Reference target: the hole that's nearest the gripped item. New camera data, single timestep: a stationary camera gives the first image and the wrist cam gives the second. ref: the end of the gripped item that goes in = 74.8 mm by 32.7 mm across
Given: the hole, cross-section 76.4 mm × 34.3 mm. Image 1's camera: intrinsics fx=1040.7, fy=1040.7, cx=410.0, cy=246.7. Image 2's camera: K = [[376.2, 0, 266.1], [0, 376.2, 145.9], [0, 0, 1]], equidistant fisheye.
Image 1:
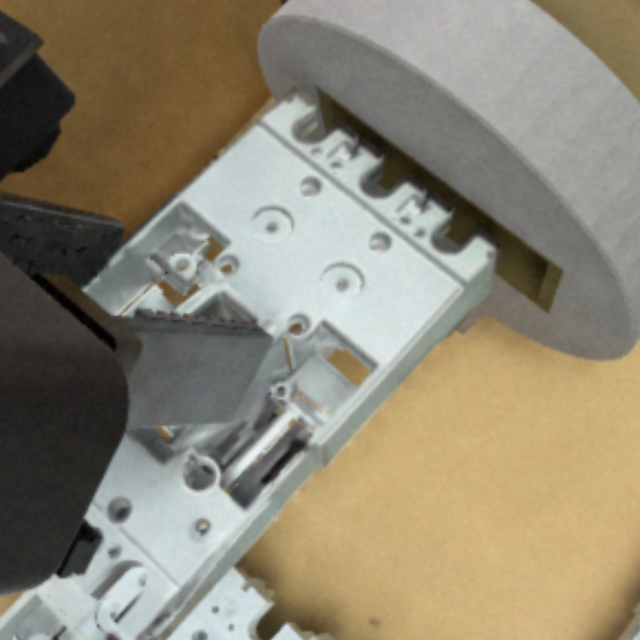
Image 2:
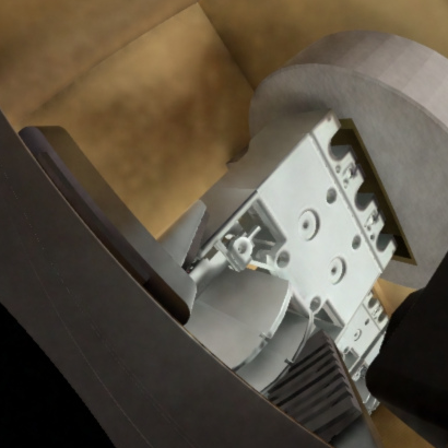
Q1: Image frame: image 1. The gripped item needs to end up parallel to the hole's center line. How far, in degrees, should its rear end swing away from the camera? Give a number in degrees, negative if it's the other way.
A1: 6
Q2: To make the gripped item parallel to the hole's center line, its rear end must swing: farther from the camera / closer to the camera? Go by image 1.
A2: farther
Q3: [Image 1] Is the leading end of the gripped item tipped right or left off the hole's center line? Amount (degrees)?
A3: right, 2 deg
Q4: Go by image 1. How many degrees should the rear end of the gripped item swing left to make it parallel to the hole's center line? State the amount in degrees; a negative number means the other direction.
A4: -2
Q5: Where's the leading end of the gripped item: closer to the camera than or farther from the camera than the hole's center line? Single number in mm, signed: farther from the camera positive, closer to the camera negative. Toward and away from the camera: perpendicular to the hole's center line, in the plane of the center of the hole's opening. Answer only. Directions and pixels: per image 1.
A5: 5
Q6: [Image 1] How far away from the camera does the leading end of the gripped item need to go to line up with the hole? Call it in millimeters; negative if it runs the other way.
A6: -5
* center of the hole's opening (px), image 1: x=435, y=202
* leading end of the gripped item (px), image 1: x=393, y=191
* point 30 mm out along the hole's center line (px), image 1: x=366, y=279
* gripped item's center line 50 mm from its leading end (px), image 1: x=272, y=312
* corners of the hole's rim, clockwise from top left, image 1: x=328, y=97, x=548, y=262, x=536, y=302, x=339, y=151
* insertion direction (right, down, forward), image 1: [0.64, -0.72, 0.26]
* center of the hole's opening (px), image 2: x=357, y=198
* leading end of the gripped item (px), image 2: x=339, y=184
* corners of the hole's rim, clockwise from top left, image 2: x=295, y=130, x=352, y=128, x=411, y=259, x=359, y=246
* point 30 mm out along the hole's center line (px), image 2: x=318, y=245
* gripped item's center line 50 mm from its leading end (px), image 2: x=272, y=270
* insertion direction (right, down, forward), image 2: [0.66, -0.60, 0.45]
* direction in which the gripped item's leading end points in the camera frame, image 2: [0.60, -0.59, 0.54]
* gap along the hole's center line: 4 mm
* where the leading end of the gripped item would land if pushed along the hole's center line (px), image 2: x=345, y=178
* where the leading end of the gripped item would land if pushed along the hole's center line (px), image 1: x=403, y=180
